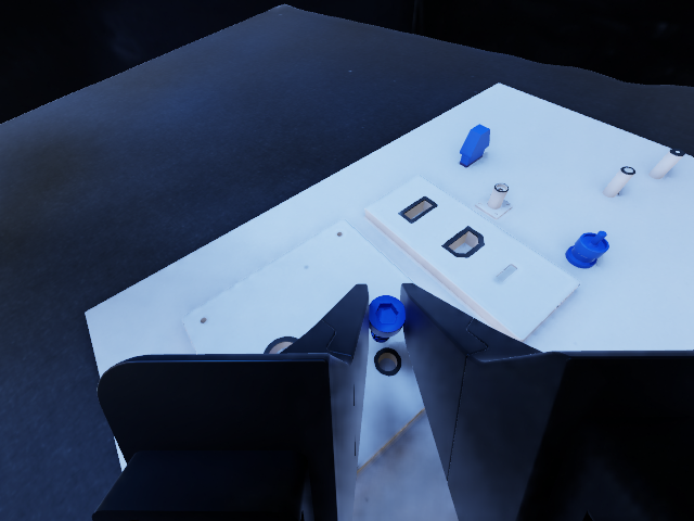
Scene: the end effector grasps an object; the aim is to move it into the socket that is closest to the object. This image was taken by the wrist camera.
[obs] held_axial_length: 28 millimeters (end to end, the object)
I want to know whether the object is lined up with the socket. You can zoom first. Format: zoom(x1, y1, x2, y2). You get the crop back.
zoom(340, 270, 450, 380)
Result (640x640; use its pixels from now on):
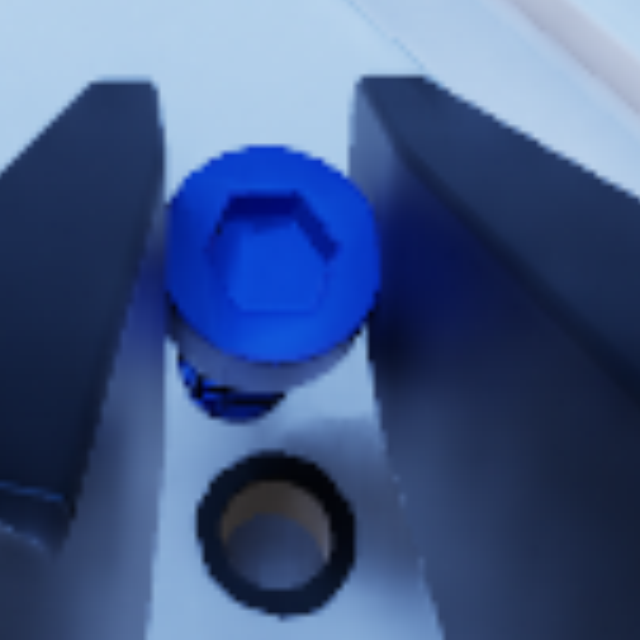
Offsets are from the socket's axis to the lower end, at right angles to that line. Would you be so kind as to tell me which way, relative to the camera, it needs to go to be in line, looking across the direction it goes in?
Toward the camera
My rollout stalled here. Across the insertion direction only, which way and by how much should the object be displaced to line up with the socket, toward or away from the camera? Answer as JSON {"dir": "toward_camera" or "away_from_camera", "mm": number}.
{"dir": "toward_camera", "mm": 5}
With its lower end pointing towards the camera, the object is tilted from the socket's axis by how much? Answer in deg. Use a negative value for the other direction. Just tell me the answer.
-8
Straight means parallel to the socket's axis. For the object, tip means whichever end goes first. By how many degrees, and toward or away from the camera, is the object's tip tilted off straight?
8 degrees, away from the camera.
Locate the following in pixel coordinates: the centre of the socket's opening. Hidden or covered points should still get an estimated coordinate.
[275, 532]
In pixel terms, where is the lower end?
[235, 363]
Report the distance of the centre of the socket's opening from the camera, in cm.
14.7 cm
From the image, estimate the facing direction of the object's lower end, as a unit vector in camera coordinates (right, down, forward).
[0.04, 0.45, 0.89]
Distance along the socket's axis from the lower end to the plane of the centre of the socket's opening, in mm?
22 mm
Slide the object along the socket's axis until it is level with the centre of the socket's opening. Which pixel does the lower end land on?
[232, 465]
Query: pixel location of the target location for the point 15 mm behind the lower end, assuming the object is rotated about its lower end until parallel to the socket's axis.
[237, 275]
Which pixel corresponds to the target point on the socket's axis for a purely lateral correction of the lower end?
[285, 437]
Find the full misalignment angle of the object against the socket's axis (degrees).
9
